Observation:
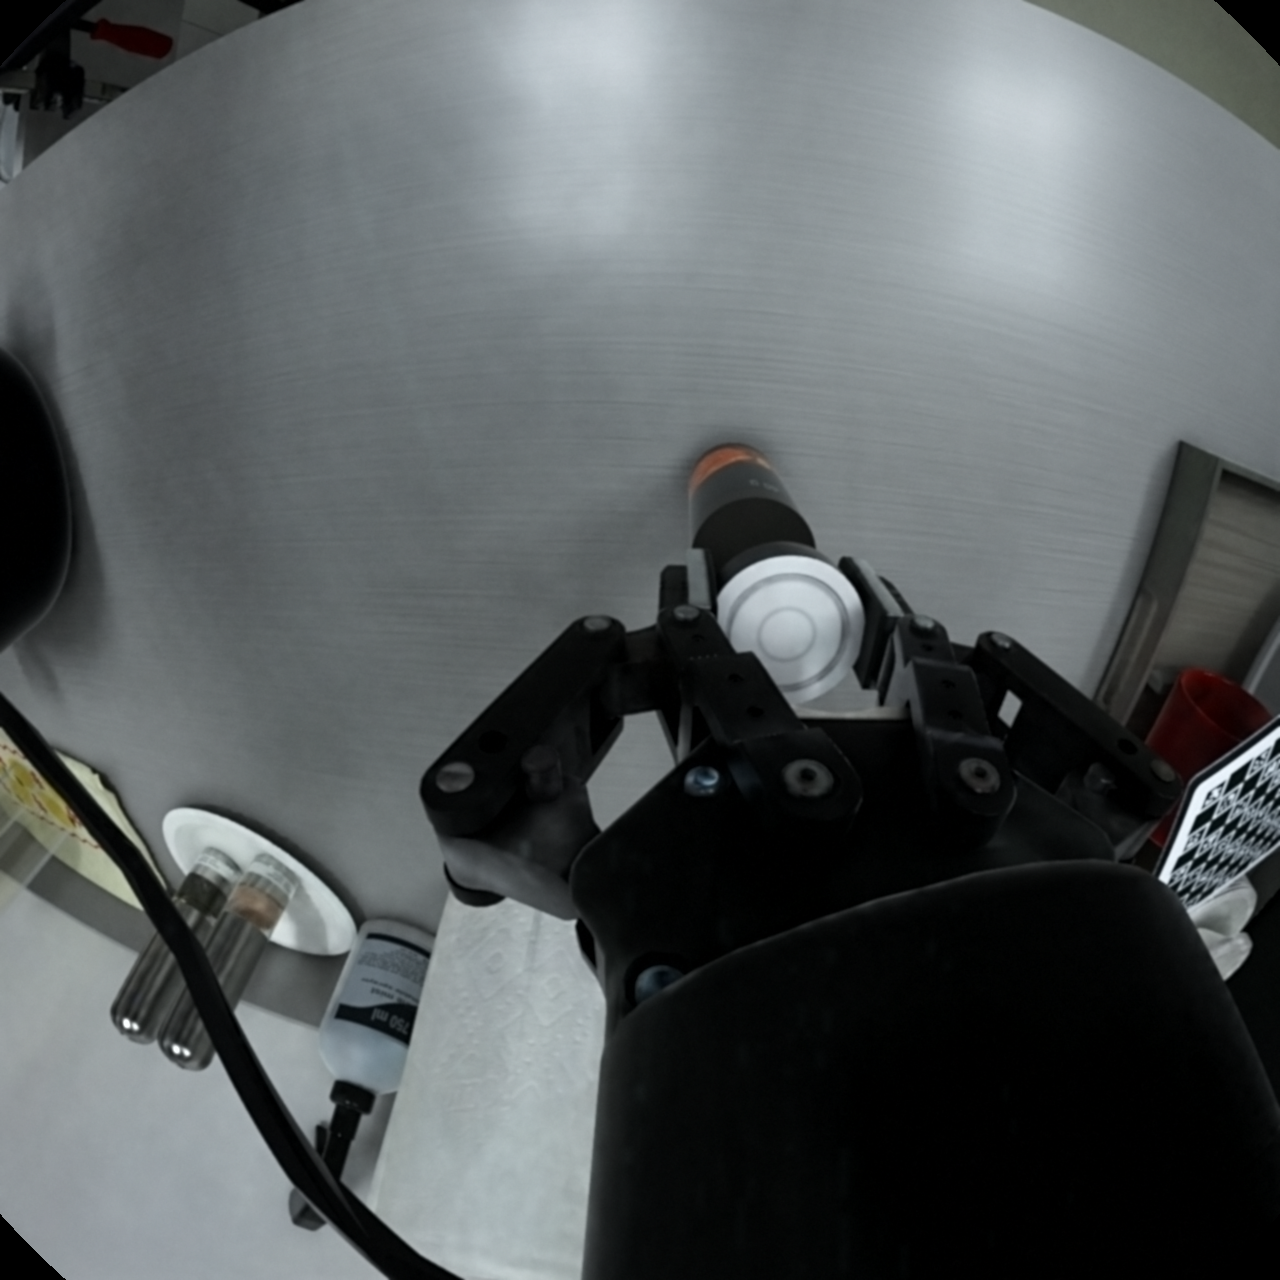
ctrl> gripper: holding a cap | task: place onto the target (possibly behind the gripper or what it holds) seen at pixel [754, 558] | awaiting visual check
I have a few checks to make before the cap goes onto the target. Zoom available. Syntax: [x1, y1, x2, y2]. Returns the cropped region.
[610, 460, 920, 770]
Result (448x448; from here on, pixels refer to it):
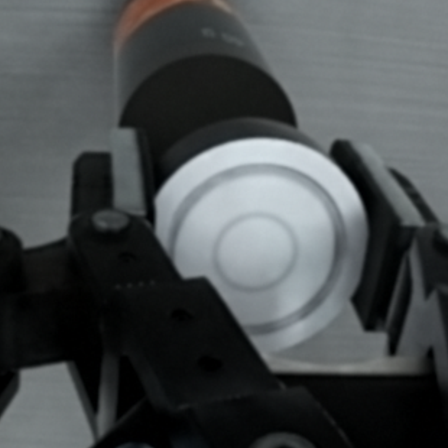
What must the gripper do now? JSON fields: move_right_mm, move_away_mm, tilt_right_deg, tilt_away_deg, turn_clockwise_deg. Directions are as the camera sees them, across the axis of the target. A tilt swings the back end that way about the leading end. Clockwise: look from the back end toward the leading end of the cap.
{"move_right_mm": -2.5, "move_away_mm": -2.4, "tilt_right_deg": -3, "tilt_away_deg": 5, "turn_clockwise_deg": 0}
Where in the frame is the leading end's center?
(244, 224)
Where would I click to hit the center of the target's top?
(208, 142)
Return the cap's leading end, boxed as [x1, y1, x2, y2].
[135, 118, 349, 320]
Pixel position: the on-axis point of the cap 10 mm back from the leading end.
(253, 246)
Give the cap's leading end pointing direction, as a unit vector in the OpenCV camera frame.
[0.05, -0.42, 0.90]
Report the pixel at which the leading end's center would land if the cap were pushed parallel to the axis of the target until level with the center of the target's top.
(222, 148)
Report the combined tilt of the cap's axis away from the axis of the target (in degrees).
6°
